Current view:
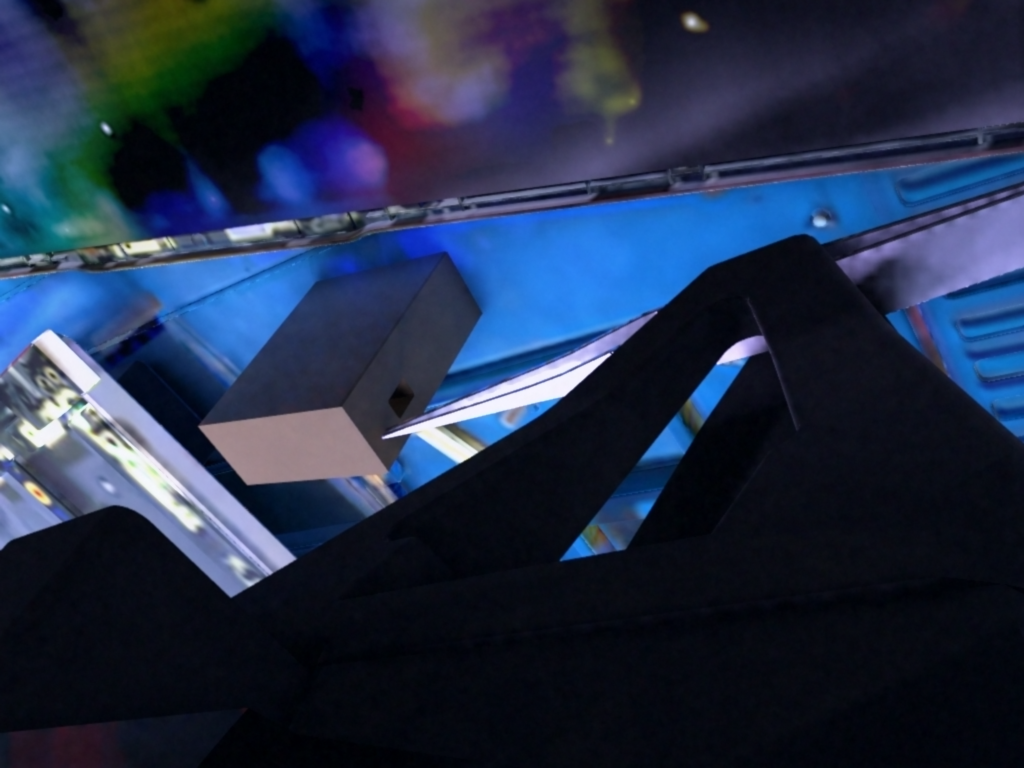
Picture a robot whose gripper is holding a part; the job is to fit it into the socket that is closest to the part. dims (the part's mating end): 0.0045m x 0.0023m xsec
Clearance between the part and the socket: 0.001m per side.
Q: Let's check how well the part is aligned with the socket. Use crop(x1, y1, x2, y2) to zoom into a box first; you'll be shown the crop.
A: crop(350, 330, 540, 520)
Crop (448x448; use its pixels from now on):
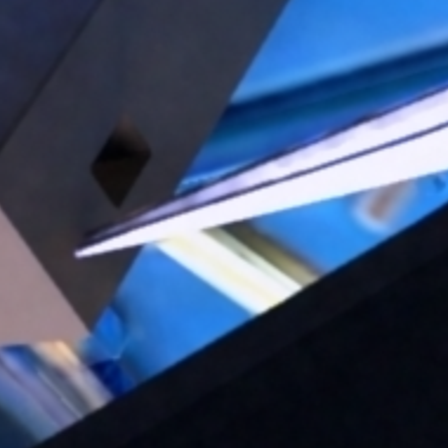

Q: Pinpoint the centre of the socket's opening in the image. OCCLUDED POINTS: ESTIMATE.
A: (121, 160)

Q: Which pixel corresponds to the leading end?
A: (83, 244)

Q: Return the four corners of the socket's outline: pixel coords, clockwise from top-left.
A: (125, 110), (153, 152), (117, 211), (88, 169)

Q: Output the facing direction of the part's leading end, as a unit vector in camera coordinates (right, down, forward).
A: [-0.78, 0.26, 0.57]

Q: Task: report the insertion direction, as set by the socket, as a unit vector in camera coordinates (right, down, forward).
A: [-0.83, 0.11, 0.54]

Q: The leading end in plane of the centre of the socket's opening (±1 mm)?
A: Yes

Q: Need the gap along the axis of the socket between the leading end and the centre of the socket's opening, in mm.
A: 0.4 mm

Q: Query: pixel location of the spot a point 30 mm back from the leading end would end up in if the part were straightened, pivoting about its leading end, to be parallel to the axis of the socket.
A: (443, 204)

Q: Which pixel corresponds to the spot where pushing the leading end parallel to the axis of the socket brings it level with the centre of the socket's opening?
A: (78, 244)

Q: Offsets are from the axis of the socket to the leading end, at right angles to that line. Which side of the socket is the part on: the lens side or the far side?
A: the lens side

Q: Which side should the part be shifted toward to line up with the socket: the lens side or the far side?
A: the far side

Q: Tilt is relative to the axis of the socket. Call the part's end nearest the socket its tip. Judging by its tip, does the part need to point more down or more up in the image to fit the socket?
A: up

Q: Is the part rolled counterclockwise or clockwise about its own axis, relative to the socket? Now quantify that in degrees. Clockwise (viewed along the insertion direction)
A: Clockwise, 2°

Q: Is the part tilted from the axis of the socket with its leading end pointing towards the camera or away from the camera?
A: Away

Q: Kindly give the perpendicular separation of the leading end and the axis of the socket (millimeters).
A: 8.1 mm
